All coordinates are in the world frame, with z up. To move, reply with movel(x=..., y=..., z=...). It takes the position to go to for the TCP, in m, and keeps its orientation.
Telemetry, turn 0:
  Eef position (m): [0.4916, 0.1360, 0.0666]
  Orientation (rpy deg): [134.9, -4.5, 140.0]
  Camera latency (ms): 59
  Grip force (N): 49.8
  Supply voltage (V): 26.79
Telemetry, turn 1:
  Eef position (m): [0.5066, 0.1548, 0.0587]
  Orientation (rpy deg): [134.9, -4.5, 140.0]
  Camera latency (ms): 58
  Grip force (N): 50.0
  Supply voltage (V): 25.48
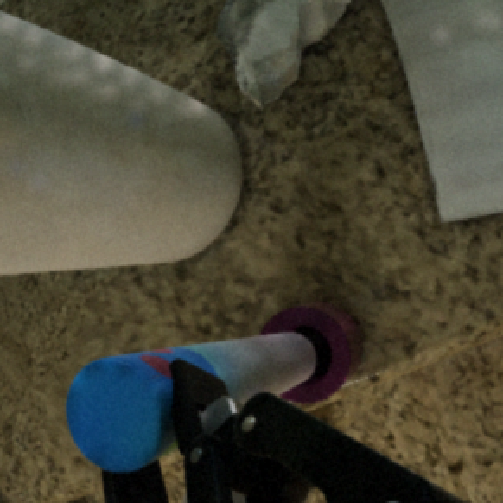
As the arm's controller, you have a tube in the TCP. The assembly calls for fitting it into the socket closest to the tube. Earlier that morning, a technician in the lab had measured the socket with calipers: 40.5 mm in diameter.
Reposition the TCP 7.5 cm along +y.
movel(x=0.5066, y=0.2298, z=0.0587)
